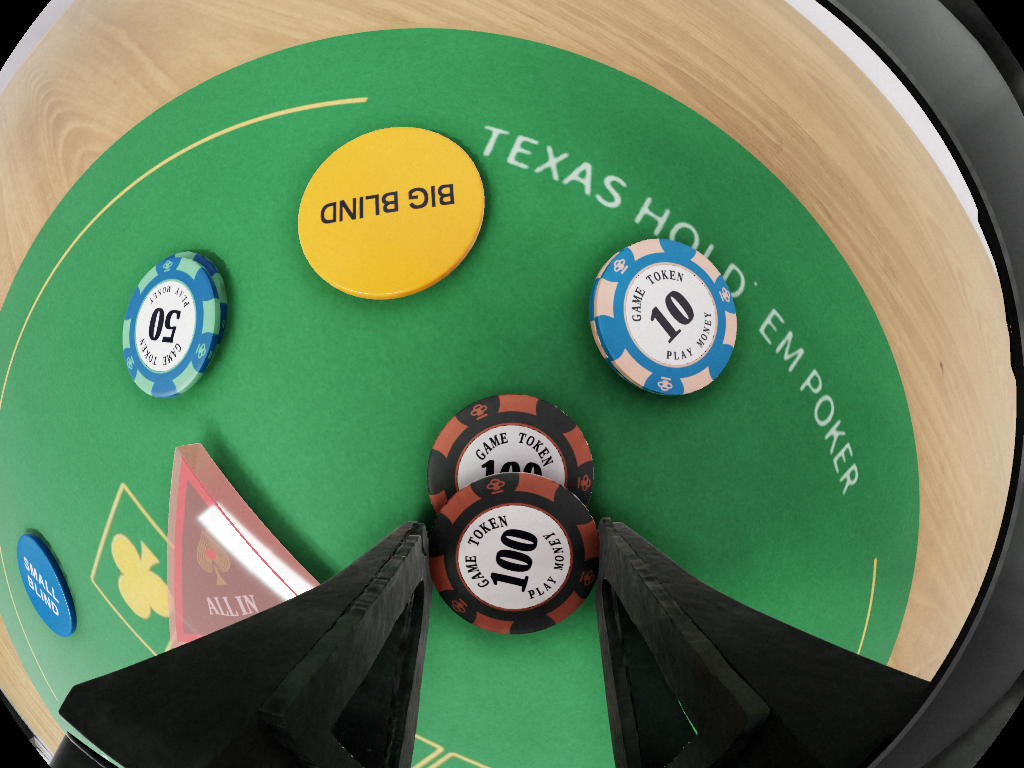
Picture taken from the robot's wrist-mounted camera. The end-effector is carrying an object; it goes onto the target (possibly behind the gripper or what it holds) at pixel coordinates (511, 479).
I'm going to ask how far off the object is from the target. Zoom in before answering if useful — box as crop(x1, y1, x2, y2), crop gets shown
crop(230, 308, 690, 768)
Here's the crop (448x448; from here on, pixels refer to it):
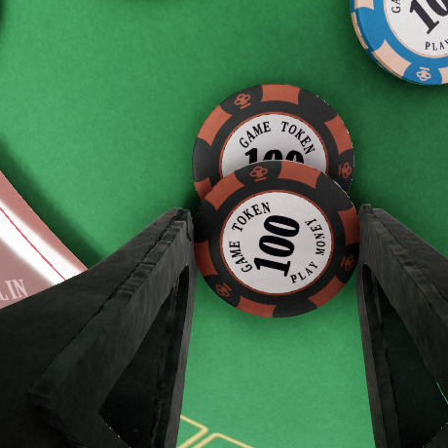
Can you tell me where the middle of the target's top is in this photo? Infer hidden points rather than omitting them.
[274, 166]
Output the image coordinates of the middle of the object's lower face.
[276, 240]
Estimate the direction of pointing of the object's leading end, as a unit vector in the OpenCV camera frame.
[0.00, 0.11, 0.99]
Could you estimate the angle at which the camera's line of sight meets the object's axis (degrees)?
17°
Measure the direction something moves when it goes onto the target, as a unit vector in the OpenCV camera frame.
[-0.07, 0.02, 1.00]
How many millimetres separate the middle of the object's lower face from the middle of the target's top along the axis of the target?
Unclear from nearly end-on: probably 2 to 13 mm. A look from the side would settle it.
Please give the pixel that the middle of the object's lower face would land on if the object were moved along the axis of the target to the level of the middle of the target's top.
[275, 234]
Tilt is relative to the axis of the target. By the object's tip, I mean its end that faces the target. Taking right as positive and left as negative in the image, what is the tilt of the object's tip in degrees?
3°
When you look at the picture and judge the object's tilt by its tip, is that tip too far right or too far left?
The tip is too far right.
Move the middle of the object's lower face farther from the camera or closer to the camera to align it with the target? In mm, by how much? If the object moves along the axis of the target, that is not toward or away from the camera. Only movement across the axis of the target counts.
closer, 17 mm
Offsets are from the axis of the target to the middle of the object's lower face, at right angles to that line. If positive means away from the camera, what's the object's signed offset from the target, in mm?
+17 mm
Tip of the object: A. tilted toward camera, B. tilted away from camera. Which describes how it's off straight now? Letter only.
B
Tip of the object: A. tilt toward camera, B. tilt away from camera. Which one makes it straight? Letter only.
A
